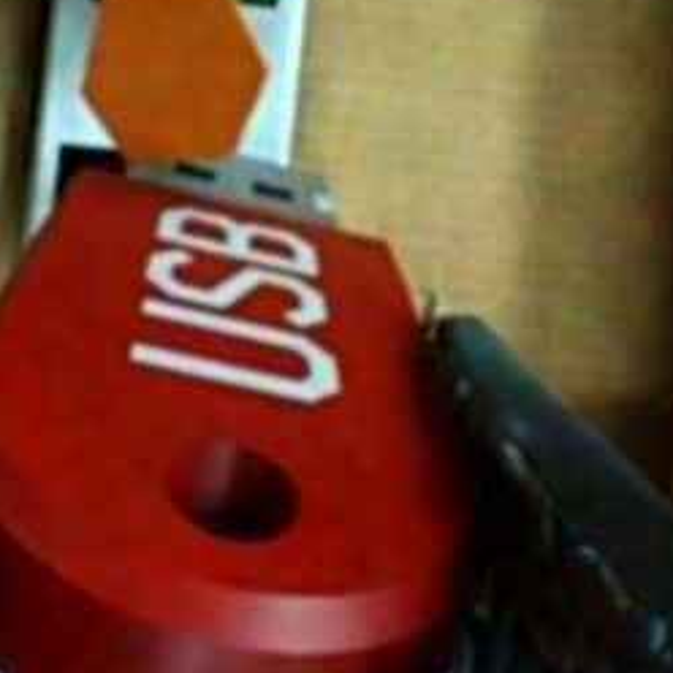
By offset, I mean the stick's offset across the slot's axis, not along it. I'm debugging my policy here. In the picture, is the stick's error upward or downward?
Upward

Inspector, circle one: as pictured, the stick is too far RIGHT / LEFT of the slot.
Right

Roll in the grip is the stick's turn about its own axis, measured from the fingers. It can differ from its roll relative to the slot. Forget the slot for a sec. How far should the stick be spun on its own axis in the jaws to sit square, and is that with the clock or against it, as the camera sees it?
12 degrees against the clock

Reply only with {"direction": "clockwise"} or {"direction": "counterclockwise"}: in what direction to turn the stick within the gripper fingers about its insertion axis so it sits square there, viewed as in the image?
{"direction": "counterclockwise"}

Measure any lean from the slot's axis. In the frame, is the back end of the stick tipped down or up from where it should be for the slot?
down

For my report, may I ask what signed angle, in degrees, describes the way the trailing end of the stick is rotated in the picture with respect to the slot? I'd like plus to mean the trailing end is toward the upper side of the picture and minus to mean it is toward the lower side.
-13°

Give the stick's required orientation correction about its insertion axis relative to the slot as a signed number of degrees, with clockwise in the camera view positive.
-9°

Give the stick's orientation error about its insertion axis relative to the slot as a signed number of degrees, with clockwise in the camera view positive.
9°
